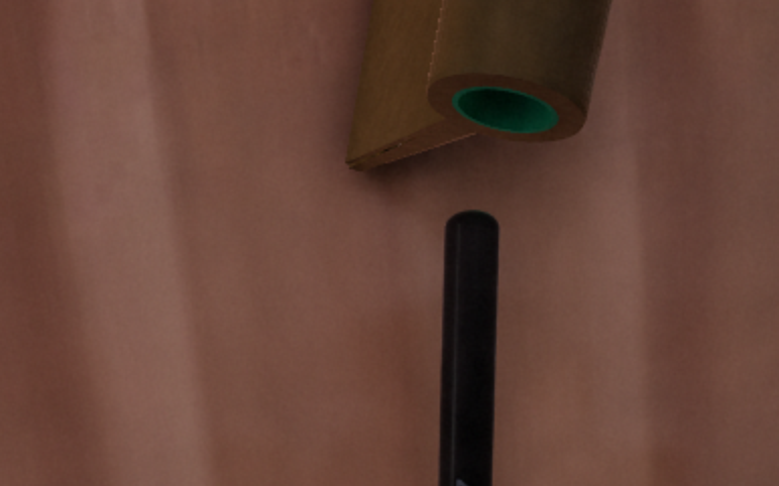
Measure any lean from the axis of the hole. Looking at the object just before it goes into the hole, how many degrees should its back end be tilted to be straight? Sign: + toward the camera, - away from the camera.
+4.4°
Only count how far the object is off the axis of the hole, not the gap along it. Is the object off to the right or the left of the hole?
It's off to the left.
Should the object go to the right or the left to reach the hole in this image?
The right
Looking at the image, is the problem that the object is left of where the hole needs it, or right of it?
It's left of it.
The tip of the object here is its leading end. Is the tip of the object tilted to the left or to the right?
The tip is tilted to the left.
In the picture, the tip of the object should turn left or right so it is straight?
right
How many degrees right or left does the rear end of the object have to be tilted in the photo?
10.3° left.
